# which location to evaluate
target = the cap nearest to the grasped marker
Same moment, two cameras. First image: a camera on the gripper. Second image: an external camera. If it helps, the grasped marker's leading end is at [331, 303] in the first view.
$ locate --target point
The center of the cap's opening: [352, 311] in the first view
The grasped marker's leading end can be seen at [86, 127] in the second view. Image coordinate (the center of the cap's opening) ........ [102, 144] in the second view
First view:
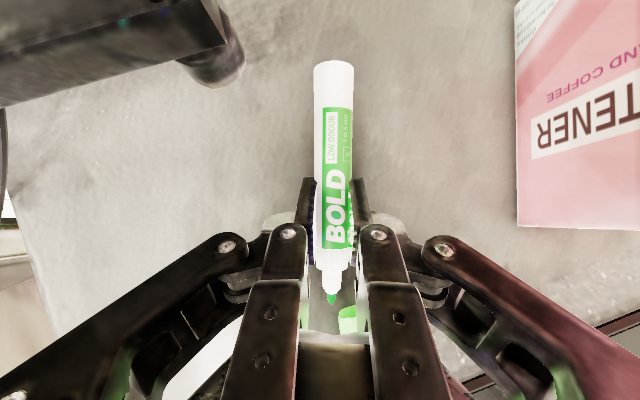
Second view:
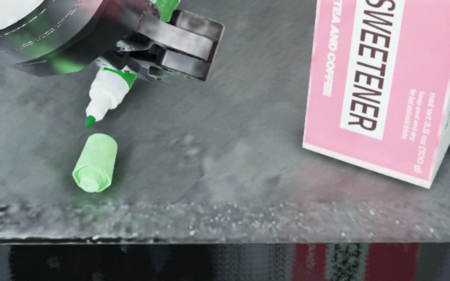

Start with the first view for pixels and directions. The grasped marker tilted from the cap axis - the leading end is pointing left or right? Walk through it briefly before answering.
Leading end at [331, 303]
50 mm back along its center line: [332, 203]
If it were straight, that would be at [310, 205]
The difference has a component of 21.5 px right
At about 2.01 px/mm, that's 21.5 / 2.01 = 10.7 mm
Its tail end leans asin(10.7 / 50) = 12° that way, so its leading end points left
Final answer: left
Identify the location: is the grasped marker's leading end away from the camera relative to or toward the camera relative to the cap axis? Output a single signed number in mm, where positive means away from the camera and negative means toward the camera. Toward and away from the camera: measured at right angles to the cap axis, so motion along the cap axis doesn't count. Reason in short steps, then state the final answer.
The first view: leading end at [331, 303], cap at [352, 311]
The second view: leading end at [86, 127], cap at [102, 144]
Let g be the gap along the axis, d the offset away from the first view's camera, and s the offset to the right in the first view
s ≈ -9.4 mm
In the first view it looks 5.2 mm out along the axis: 0.93 g + 0.36 d + 0.01 s = 5.2
In the second view it looks 5.8 mm out along the axis: 0.73 g - 0.67 d + 0.14 s = 5.8
Solving: g = 6.9 mm, d = -3.1 mm
Final answer: -3.1
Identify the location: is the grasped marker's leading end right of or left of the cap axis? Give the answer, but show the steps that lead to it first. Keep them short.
Leading end at [331, 303], cap at [352, 311]
Gap along the axis ≈ 6.9 mm
Pushed straight in, it lands at [334, 317]
Its miss has a component of 18.7 px left
Scale that way ≈ 1.99 px/mm
Offset = 18.7 / 1.99 = 9.4 mm
Final answer: left
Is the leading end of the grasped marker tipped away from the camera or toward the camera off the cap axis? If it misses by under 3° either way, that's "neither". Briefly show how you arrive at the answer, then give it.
If it were straight, the grasped marker would be seen about 71° from end-on
It's seen about 63° from end-on
Its tail end leans 71 - 63 = 8° toward the camera, so its leading end points away from the camera
Final answer: away
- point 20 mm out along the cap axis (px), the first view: [343, 272]
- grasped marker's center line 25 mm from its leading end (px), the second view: [108, 90]
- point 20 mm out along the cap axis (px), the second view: [111, 116]
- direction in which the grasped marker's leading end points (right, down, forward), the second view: [-0.38, 0.74, -0.56]
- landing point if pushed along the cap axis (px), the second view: [83, 137]
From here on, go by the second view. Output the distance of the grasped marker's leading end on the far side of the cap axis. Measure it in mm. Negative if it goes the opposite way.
-1.0
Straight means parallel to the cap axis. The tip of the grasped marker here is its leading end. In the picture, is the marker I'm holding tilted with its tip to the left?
Yes
